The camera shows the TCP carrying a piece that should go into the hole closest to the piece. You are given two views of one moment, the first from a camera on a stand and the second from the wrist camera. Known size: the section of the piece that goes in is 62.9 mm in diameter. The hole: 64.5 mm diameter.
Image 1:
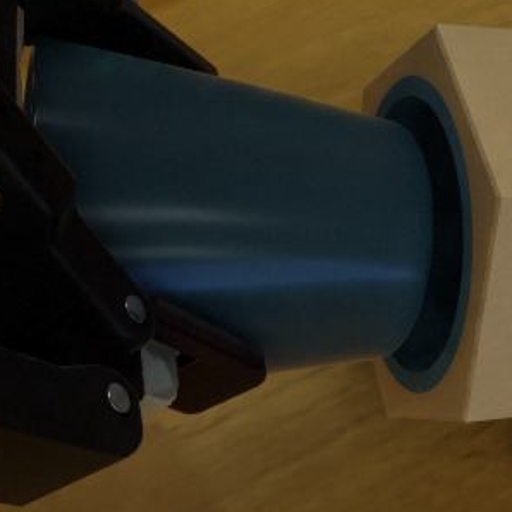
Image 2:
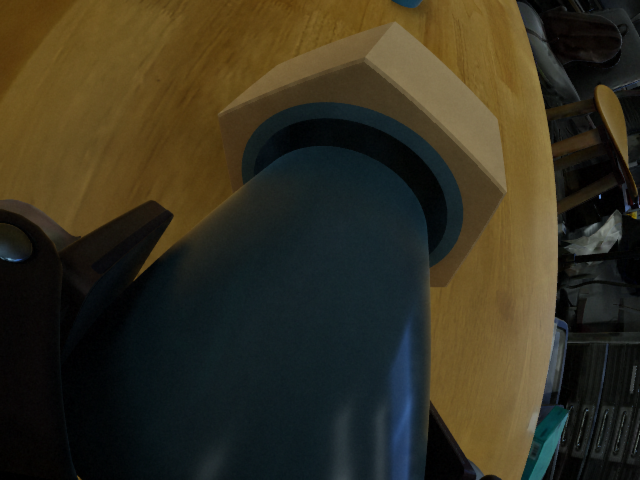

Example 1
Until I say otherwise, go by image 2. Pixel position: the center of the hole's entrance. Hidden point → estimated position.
(344, 208)
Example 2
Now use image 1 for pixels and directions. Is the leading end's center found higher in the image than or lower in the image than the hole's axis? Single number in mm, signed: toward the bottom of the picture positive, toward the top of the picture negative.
1
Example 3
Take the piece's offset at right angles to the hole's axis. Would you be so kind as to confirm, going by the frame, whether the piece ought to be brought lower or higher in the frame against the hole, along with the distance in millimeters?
Higher, 1 mm
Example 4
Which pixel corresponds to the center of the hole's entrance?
(407, 234)
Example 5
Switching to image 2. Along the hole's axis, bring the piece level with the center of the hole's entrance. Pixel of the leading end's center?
(343, 211)
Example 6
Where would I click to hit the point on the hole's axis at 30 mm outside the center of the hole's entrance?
(310, 286)
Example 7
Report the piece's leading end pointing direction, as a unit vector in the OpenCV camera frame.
[0.33, -0.67, 0.66]
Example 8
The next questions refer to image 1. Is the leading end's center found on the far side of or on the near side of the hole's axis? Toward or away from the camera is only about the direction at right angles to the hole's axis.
Far side
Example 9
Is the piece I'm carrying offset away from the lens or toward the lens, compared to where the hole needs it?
It's offset away from the lens.
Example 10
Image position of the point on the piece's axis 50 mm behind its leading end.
(172, 228)
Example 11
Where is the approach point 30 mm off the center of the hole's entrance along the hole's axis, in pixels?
(281, 238)
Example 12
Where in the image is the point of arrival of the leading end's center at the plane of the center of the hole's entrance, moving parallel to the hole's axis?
(406, 239)
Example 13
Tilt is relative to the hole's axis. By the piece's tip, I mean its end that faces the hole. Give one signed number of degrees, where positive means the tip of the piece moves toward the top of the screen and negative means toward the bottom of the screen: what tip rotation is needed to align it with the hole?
5
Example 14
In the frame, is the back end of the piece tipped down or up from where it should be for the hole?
up
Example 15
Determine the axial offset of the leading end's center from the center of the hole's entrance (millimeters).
5 mm
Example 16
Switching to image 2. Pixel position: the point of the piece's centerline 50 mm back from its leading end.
(272, 366)
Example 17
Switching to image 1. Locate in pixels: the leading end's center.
(386, 240)
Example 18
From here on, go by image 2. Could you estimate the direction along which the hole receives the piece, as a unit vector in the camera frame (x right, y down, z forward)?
[0.35, -0.74, 0.58]
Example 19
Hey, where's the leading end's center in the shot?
(338, 222)
